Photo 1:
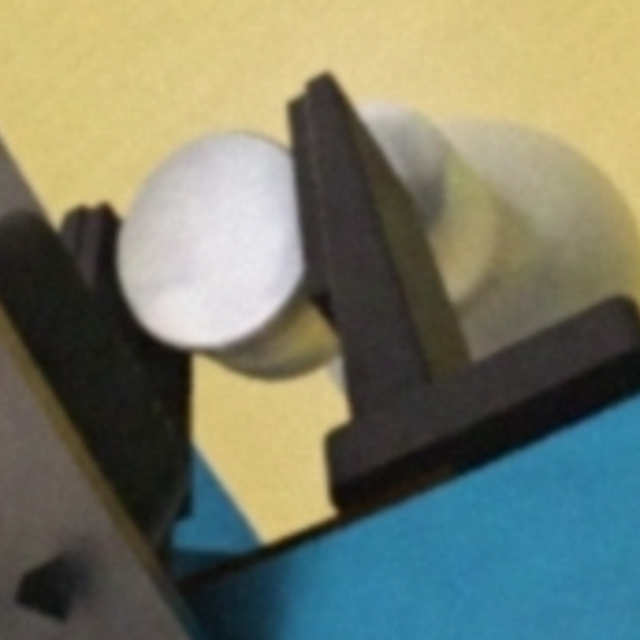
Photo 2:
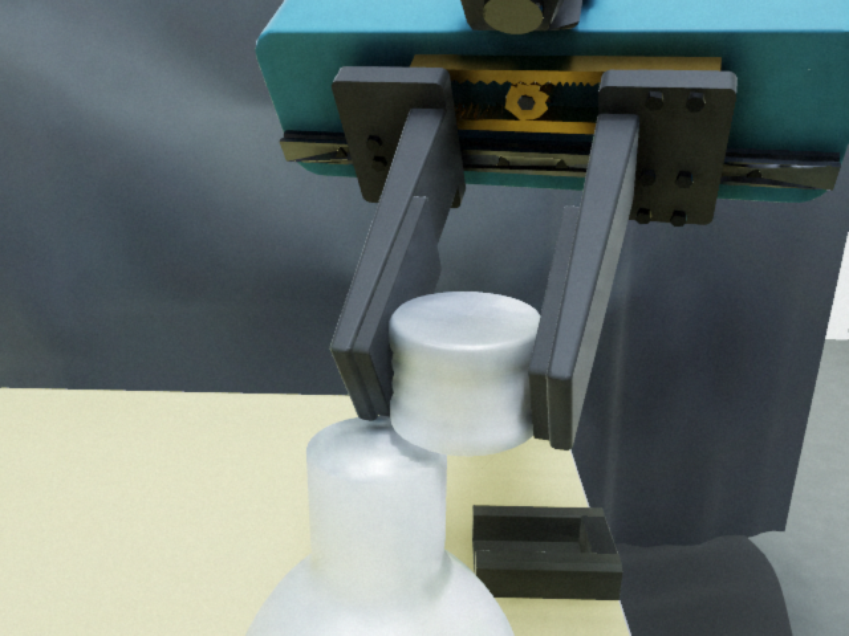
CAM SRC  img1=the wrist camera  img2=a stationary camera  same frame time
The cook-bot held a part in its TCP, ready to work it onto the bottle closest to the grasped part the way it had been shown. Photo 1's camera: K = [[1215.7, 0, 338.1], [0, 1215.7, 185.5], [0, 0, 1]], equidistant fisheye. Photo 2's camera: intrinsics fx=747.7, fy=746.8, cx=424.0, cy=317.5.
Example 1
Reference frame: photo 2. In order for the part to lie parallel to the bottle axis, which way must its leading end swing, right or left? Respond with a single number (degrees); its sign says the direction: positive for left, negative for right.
0

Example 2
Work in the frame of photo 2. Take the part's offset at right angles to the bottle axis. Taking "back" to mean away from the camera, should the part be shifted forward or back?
forward

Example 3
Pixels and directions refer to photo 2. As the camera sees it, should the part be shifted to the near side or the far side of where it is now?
the near side

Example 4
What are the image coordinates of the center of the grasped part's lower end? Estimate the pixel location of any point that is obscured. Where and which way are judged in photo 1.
[284, 282]

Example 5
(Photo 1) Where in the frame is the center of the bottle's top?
[365, 189]

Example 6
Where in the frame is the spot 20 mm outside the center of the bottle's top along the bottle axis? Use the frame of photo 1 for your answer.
[312, 142]

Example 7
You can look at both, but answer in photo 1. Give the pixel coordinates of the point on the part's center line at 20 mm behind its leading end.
[219, 240]

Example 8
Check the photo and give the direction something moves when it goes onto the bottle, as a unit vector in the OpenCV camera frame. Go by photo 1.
[0.36, 0.31, 0.88]

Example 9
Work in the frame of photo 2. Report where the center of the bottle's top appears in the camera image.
[377, 447]

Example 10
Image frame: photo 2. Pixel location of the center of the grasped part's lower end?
[464, 421]

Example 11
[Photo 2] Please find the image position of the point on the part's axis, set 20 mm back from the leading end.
[466, 326]

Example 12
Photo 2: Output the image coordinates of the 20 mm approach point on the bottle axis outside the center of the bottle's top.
[376, 350]

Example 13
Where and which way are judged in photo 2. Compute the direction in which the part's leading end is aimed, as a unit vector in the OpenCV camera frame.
[0.00, 0.93, 0.36]

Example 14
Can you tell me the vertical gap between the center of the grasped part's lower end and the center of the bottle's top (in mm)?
3.6 mm

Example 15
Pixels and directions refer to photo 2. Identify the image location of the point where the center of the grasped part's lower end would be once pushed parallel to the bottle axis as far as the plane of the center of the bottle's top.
[463, 438]

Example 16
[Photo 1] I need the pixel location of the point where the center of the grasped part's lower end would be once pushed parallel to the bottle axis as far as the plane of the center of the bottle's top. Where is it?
[295, 288]
